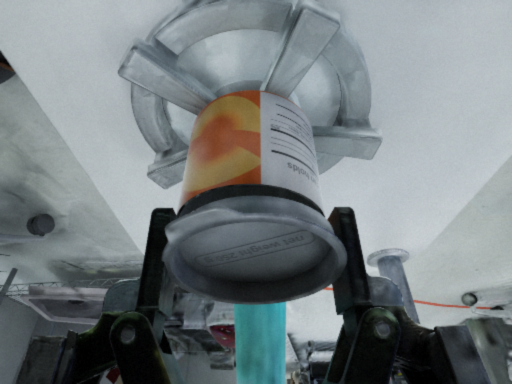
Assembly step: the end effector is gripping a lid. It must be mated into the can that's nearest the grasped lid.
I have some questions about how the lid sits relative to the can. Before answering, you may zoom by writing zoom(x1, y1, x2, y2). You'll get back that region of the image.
zoom(120, 50, 430, 360)
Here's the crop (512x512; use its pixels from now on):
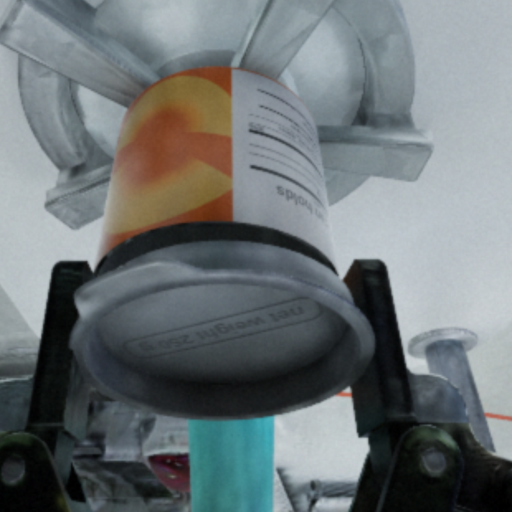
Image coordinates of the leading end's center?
(222, 324)
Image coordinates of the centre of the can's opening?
(216, 295)
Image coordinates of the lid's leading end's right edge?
(352, 324)
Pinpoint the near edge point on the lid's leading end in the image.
(223, 240)
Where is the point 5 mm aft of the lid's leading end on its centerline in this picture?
(222, 344)
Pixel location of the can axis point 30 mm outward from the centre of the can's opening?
(214, 409)
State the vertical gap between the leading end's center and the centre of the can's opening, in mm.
14.0 mm
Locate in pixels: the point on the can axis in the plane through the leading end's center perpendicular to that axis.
(215, 345)
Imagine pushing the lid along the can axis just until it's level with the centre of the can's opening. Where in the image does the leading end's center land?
(222, 273)
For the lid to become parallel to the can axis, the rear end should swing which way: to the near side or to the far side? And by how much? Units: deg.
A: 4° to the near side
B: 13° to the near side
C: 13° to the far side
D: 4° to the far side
D
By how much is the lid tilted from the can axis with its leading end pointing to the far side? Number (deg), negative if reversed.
4
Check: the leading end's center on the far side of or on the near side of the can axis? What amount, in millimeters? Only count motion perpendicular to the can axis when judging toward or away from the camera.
Near side, 10.8 mm
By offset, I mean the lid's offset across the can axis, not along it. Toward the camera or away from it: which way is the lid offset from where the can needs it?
Toward
